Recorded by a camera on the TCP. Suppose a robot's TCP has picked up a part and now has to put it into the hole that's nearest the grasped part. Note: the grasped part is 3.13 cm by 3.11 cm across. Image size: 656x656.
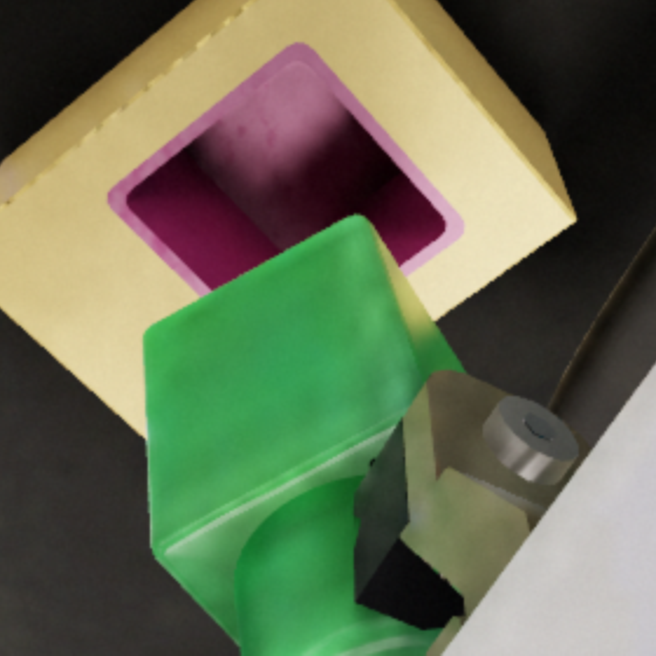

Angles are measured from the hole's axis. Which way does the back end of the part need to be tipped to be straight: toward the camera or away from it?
The back end needs to be tipped toward the camera.
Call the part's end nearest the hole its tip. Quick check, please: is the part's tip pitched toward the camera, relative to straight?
Yes
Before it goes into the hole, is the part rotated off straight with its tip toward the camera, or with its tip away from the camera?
It's rotated with its tip toward the camera.
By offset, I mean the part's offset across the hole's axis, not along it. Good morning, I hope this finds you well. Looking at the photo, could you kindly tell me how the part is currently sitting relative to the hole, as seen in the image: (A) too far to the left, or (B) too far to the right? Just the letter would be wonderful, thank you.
B
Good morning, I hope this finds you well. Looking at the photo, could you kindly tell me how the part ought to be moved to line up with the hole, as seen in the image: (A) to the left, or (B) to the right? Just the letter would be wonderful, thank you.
A
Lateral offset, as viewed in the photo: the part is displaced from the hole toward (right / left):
Right
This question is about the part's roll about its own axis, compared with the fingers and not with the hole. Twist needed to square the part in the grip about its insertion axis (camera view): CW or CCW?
CCW
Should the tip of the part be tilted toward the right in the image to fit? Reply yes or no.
yes
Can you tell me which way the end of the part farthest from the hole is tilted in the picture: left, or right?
Right
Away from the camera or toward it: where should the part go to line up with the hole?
Toward it
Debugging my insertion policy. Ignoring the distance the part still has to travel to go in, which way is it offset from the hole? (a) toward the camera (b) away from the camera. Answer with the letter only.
b
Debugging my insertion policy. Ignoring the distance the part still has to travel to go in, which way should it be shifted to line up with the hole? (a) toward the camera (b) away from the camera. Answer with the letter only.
a
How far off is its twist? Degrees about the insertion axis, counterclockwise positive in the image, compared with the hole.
-11
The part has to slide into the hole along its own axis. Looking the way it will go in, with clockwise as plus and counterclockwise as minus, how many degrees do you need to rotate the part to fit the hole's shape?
-11°
